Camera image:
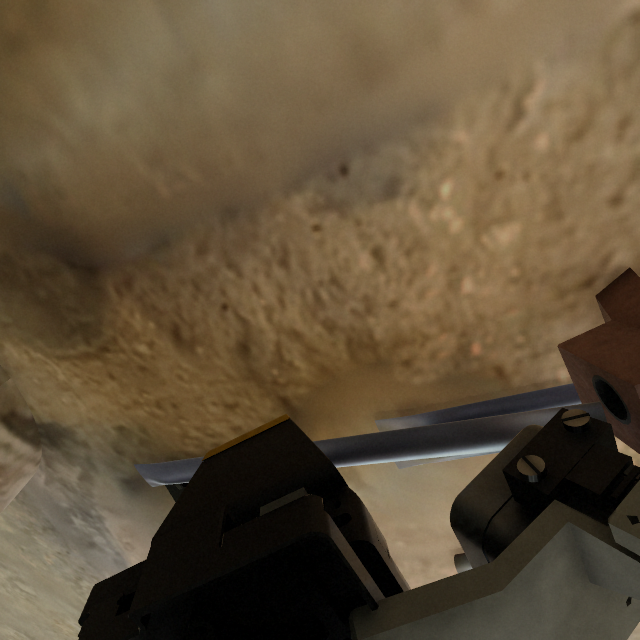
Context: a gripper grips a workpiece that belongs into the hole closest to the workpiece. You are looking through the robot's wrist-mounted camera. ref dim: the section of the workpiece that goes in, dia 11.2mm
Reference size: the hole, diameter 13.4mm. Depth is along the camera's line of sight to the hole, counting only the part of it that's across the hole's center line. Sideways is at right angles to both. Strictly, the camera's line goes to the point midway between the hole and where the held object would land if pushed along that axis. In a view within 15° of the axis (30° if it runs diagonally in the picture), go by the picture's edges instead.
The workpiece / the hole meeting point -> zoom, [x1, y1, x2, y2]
[450, 320, 640, 510]
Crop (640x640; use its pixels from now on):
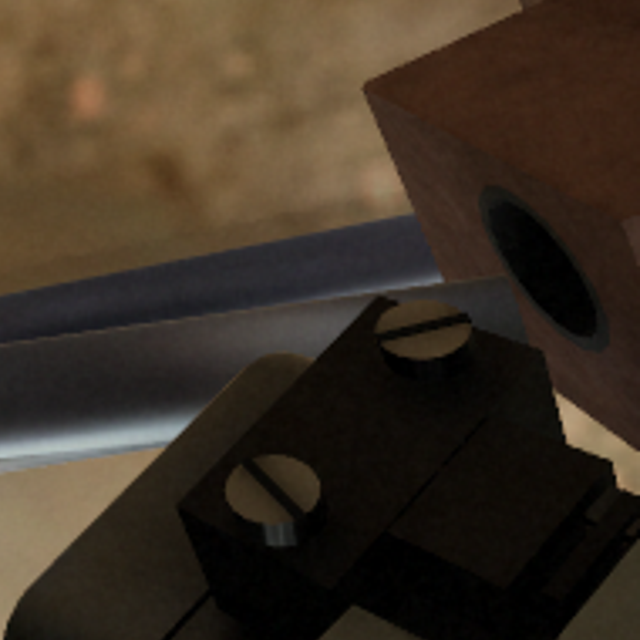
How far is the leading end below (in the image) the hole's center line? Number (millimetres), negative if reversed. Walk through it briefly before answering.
Leading end at (525, 337), hole at (540, 267)
Gap along the axis ≈ 4.2 mm
Pushed straight in, it lands at (571, 317)
Its miss has a component of 59.4 px toward the bottom of the picture
Scale that way ≈ 12.56 px/mm
Offset = 59.4 / 12.56 = 4.7 mm
Answer: 4.7
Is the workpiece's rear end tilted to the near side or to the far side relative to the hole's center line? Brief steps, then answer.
If it were straight, the workpiece would be seen about 73° from end-on
It's seen about 88° from end-on
Its rear end leans 88 - 73 = 15° to the far side, so its leading end points to the near side
Answer: far side
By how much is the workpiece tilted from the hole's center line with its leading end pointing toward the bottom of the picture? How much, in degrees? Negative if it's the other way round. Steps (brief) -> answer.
Leading end at (525, 337)
30 mm back along its center line: (175, 379)
If it were straight, that would be at (210, 471)
The difference has a component of 100.0 px toward the top of the picture
At about 11.48 px/mm, that's 100.0 / 11.48 = 8.7 mm
Its rear end leans asin(8.7 / 30) = 17° that way, so its leading end points toward the bottom of the picture
Answer: 17
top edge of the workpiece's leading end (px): (505, 273)
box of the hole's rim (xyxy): [489, 199, 597, 338]
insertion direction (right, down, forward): [0.89, -0.44, -0.13]
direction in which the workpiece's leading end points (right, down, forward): [0.85, -0.25, -0.47]
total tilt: 23°
